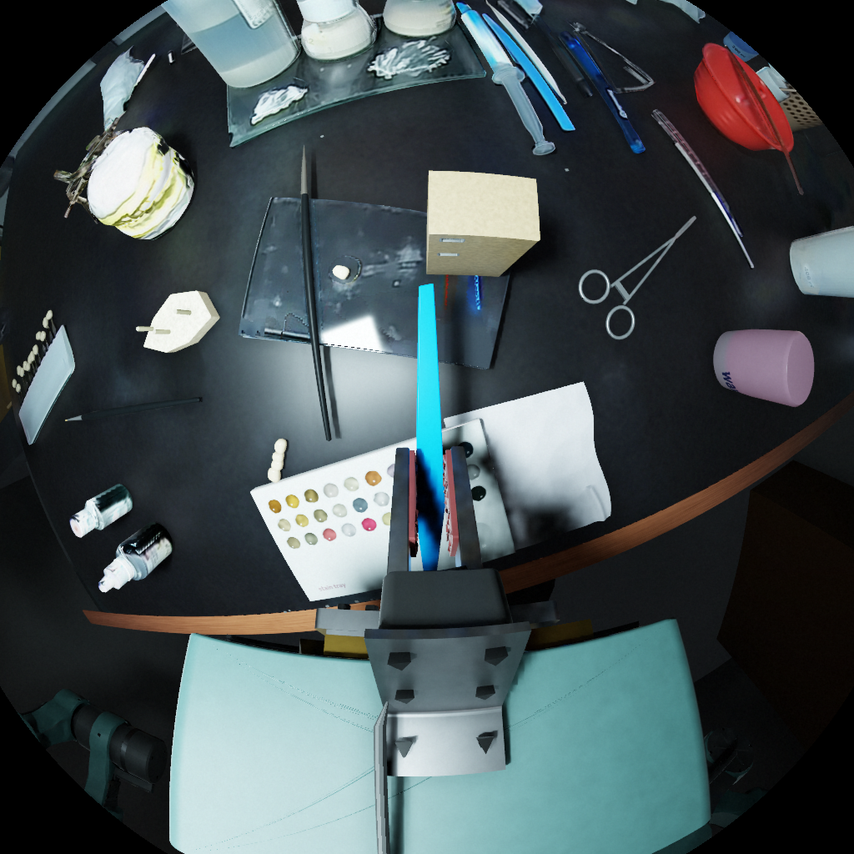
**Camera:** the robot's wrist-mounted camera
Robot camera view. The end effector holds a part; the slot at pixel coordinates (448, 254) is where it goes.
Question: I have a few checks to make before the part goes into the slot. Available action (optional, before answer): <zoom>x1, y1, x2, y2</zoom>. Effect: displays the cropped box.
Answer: <zoom>340, 180, 500, 340</zoom>
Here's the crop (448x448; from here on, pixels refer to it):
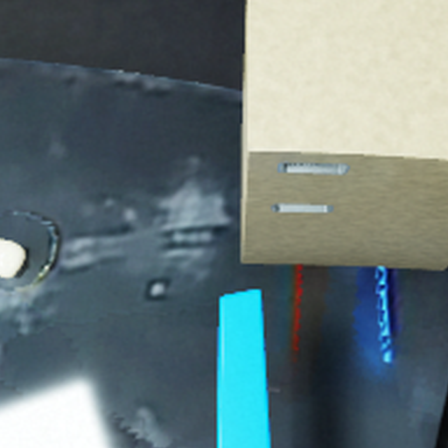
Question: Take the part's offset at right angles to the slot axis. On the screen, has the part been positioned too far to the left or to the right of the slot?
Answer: It has been positioned too far to the left.
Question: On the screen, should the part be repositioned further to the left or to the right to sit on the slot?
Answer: It should be repositioned further to the right.
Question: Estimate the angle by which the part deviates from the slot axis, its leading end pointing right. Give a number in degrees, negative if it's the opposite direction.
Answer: -1
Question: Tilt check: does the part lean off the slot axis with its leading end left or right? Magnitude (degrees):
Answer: 1° left
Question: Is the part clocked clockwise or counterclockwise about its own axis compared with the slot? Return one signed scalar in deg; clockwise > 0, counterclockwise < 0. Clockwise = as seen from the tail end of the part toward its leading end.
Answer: 0
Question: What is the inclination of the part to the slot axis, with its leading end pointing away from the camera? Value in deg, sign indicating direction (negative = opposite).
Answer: 1
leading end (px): (240, 290)
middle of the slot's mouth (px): (302, 208)
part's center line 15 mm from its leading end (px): (242, 391)
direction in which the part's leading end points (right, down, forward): [-0.02, -0.98, -0.22]
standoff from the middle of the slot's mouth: 13 mm
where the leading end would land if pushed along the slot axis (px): (240, 204)
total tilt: 1°
